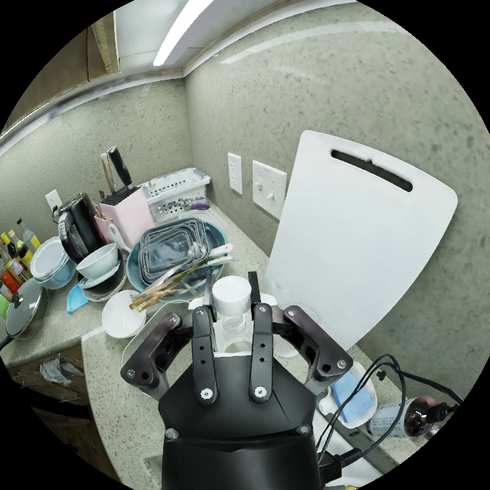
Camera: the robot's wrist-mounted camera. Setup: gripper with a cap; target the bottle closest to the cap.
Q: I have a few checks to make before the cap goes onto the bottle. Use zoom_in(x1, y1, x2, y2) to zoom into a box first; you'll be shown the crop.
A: zoom_in(190, 260, 290, 360)
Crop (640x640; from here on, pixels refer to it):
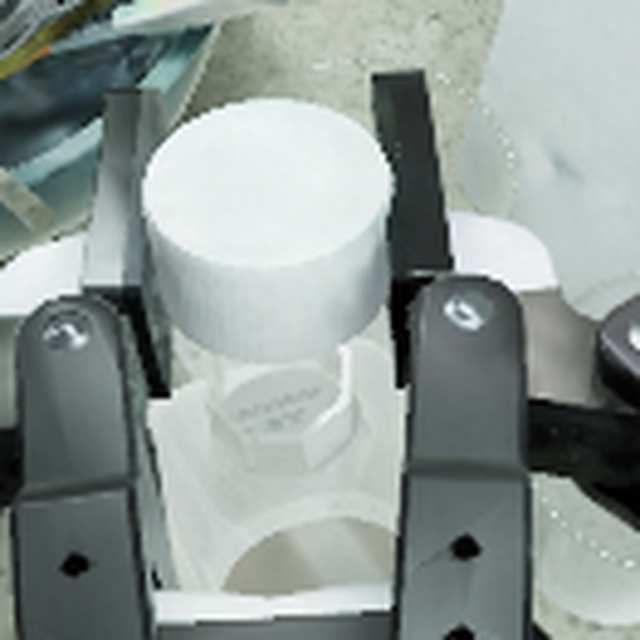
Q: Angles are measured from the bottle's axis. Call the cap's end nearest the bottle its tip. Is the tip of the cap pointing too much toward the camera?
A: Yes
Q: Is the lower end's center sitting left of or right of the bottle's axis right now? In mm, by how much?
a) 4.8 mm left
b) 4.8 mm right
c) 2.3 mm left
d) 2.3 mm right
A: d
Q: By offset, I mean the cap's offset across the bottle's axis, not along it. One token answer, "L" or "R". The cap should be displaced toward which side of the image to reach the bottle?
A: L
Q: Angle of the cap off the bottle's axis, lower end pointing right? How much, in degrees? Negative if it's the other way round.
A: -2
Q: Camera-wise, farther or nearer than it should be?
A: Nearer
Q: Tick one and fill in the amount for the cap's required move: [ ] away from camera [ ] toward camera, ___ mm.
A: Away from camera, 6.3 mm
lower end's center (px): (275, 272)
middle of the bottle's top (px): (277, 374)
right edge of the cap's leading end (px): (391, 255)
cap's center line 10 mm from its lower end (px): (269, 217)
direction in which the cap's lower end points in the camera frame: [0.03, 0.87, 0.50]
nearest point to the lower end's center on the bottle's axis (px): (250, 234)
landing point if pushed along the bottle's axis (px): (297, 407)
